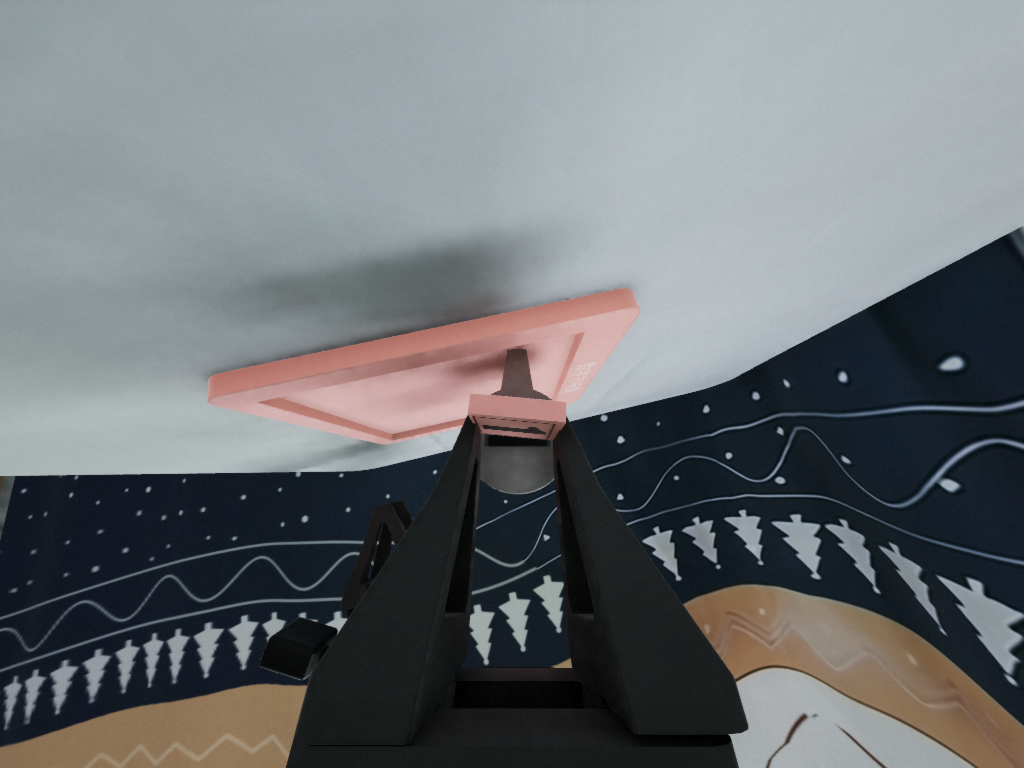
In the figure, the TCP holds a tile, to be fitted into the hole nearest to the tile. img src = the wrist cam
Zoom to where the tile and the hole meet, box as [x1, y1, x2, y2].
[460, 380, 580, 500]
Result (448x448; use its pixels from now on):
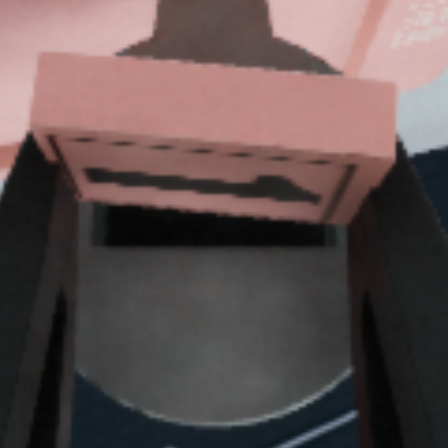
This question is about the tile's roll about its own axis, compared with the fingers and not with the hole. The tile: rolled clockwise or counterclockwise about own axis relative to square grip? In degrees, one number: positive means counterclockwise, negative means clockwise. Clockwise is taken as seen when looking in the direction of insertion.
-6
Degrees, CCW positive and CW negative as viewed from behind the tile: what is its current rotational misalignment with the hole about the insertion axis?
-5°
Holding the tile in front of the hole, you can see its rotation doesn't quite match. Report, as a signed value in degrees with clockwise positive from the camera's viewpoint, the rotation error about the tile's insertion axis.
+5 degrees
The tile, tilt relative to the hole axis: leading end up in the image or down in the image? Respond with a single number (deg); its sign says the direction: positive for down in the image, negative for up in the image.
4
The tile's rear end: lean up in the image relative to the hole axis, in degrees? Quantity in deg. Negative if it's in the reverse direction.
4
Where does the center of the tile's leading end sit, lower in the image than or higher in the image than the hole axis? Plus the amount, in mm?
0.4 mm higher
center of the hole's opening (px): (213, 216)
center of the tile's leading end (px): (212, 181)
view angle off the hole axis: 7°
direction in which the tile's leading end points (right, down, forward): [0.01, 0.35, 0.94]
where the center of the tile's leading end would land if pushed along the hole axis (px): (215, 213)
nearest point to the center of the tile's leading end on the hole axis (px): (210, 185)
